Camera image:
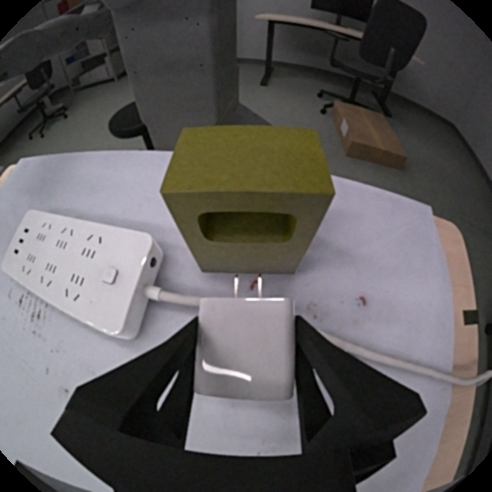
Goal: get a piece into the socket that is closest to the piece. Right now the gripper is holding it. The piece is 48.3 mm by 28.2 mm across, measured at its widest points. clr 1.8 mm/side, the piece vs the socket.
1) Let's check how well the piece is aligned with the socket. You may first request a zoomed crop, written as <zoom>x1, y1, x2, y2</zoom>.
<zoom>130, 200, 410, 480</zoom>
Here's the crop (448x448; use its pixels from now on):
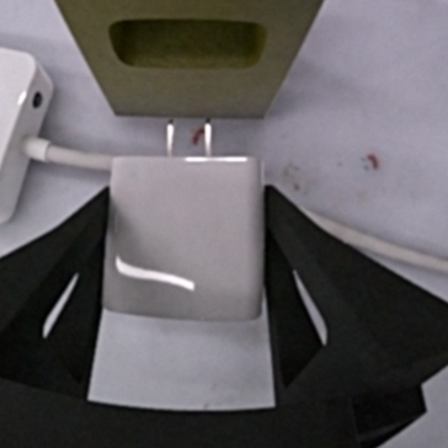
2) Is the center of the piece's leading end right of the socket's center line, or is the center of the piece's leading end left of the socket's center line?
right
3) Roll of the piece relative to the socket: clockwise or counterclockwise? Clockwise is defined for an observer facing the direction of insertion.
counterclockwise
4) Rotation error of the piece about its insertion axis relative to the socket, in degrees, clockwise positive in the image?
-8
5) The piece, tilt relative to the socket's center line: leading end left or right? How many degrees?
0°
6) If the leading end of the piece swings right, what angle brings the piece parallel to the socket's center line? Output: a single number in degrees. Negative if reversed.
0
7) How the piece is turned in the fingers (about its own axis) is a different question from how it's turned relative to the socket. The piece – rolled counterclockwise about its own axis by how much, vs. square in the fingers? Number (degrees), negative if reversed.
9
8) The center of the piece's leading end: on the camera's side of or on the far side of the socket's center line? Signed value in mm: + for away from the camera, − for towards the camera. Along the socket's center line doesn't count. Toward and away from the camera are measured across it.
14
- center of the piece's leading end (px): (190, 120)
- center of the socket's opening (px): (187, 46)
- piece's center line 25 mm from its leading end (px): (188, 192)
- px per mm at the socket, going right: 3.0
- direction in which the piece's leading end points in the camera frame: [0.03, -0.90, 0.44]
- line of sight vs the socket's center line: 59°
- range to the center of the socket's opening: 11.8 cm
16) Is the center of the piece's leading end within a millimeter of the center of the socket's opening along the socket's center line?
no
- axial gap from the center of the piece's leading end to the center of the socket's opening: 21 mm
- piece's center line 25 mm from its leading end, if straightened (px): (188, 192)
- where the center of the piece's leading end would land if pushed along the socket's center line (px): (191, 66)
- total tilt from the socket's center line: 1°
